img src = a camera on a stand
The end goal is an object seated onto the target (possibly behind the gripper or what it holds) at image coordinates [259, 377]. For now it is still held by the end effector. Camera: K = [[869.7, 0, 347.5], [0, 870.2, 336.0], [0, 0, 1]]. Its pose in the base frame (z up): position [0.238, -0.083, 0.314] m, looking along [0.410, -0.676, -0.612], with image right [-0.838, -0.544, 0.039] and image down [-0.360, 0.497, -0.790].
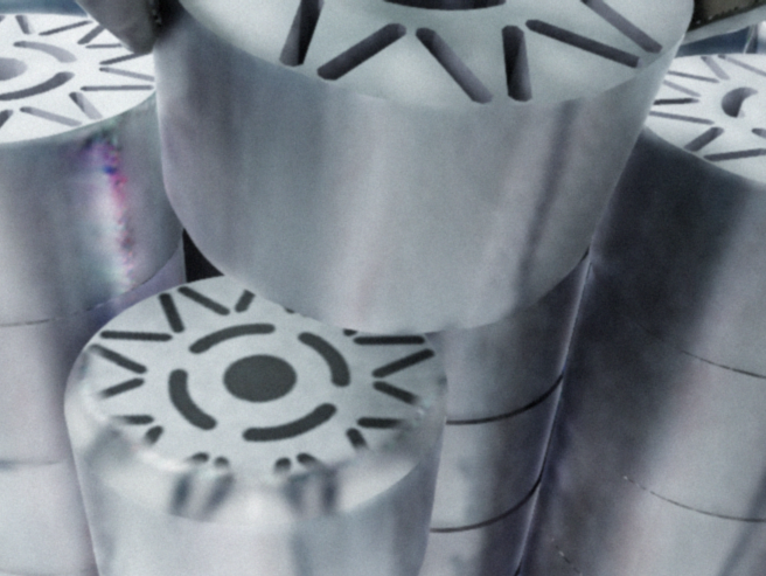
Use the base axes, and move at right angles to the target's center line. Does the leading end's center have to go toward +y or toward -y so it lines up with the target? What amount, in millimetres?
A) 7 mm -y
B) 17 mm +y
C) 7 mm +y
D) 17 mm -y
B
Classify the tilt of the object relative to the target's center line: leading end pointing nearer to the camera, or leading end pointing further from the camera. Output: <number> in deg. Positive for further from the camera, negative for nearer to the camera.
14
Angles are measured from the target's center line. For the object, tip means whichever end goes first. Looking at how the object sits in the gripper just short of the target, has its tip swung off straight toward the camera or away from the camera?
Its tip has swung 14° away from the camera.
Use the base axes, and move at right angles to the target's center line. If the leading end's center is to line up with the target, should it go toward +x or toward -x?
+x
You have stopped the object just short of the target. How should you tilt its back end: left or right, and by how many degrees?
Left, 3°
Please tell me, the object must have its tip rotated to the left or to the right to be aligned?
To the right.
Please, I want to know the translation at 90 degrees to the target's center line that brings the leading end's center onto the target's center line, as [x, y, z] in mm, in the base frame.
[14.7, 17.4, 0.0]
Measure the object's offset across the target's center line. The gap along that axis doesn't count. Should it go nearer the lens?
Yes
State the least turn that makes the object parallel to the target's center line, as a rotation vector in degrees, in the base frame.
[10, 11, 0]
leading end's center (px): [383, 164]
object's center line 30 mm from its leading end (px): [410, 6]
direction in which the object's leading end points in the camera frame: [-0.10, 0.61, 0.78]
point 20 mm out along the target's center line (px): [257, 294]
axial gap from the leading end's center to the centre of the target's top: 44 mm
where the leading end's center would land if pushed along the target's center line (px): [369, 359]
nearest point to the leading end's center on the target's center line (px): [253, 178]
